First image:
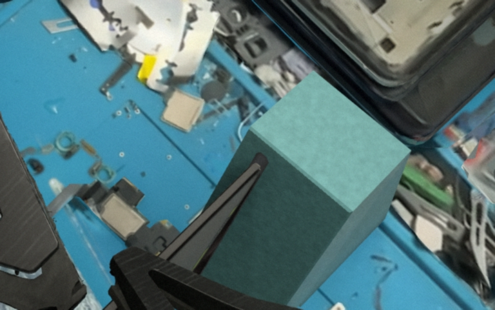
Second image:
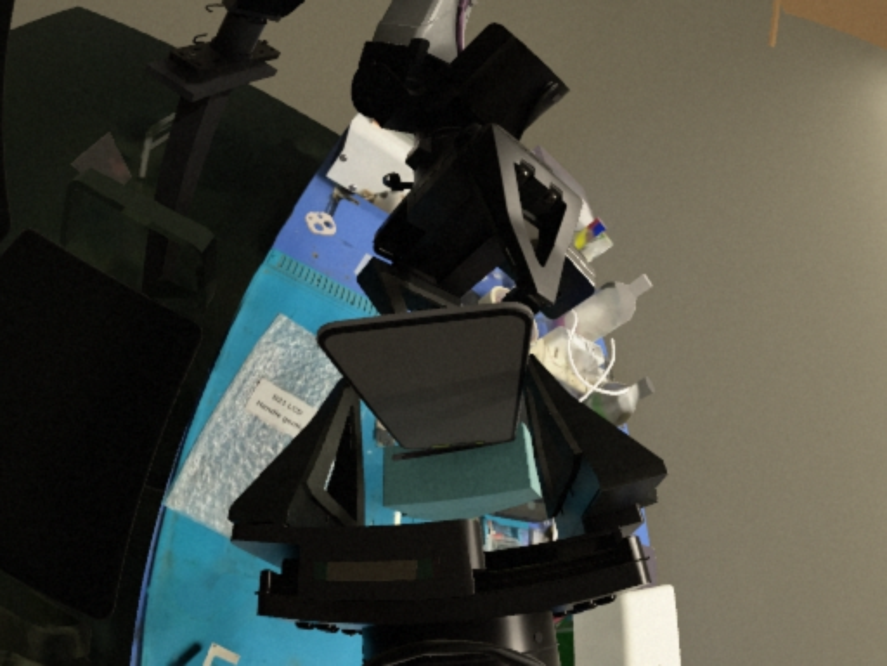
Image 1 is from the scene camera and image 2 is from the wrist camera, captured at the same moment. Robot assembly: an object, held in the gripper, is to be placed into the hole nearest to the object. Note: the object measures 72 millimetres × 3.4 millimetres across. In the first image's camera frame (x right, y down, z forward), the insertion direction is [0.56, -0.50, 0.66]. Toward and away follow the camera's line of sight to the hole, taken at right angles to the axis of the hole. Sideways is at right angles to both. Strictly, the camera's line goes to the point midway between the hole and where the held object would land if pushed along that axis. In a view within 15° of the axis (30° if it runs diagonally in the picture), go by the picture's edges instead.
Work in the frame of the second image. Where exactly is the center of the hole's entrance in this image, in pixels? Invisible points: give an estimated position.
(450, 448)

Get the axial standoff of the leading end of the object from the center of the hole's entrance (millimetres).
7.9 mm

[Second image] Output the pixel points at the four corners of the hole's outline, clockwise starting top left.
(401, 453), (504, 436), (504, 442), (401, 459)

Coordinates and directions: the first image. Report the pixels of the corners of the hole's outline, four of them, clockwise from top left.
(251, 164), (261, 172), (192, 287), (183, 279)

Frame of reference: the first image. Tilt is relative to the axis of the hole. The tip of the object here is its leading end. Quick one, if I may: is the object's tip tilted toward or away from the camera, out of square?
Away

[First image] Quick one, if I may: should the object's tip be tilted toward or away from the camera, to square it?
Toward

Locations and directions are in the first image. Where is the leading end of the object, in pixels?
(216, 229)

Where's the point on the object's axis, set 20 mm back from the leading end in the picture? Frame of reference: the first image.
(190, 255)

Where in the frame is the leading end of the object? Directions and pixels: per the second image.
(458, 444)

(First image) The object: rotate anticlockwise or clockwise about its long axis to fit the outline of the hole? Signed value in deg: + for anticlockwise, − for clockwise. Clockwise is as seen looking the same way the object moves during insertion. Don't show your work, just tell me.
0

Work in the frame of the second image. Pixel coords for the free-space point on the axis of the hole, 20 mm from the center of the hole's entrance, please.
(439, 439)

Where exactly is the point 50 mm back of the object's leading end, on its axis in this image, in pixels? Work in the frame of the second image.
(450, 418)

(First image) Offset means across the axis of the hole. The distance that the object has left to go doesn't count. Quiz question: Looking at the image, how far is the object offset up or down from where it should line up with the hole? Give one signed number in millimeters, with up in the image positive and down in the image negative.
+0.9 mm

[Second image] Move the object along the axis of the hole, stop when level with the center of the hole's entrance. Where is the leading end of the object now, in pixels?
(462, 447)

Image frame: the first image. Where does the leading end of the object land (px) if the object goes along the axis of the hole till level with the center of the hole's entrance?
(229, 217)

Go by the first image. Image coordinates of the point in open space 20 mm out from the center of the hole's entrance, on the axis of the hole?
(186, 260)

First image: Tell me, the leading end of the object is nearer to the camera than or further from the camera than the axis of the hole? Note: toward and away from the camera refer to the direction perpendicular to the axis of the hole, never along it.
Nearer

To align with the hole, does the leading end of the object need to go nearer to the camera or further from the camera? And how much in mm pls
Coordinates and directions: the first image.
Further, 8.1 mm

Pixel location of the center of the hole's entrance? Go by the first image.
(220, 229)

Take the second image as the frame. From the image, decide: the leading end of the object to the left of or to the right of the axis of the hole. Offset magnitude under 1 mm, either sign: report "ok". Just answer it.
Right
